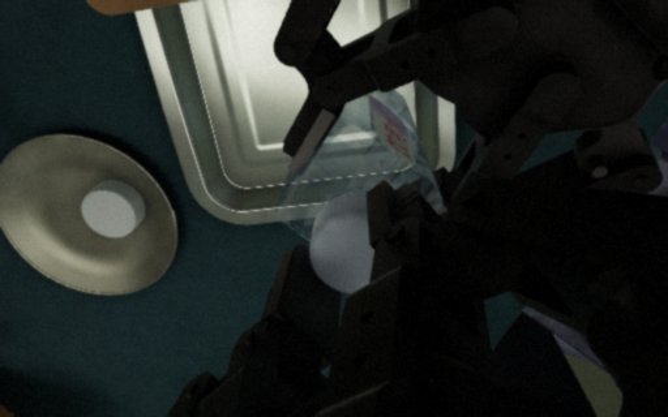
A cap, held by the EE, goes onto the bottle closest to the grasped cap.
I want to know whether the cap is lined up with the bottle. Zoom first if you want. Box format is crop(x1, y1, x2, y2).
crop(260, 150, 430, 320)
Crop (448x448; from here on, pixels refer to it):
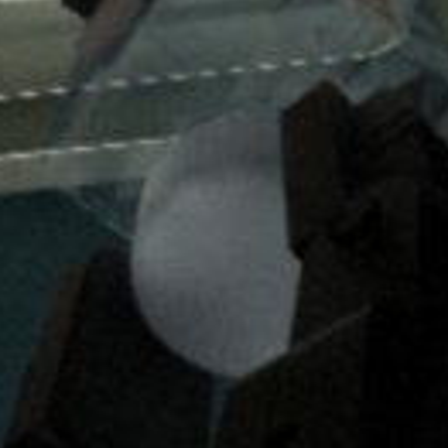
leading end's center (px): (253,218)
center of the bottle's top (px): (255,172)
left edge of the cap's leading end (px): (139,217)
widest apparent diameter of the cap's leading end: 230 px
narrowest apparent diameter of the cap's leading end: 206 px
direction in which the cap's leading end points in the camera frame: [0.05, -0.39, 0.92]
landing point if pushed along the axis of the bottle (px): (253,171)
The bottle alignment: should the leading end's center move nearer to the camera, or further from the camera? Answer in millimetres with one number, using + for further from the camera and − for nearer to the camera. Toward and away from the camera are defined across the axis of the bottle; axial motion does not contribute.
+0.1
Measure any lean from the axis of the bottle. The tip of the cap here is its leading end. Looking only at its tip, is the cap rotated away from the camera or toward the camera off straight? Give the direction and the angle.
Away from the camera, 4°
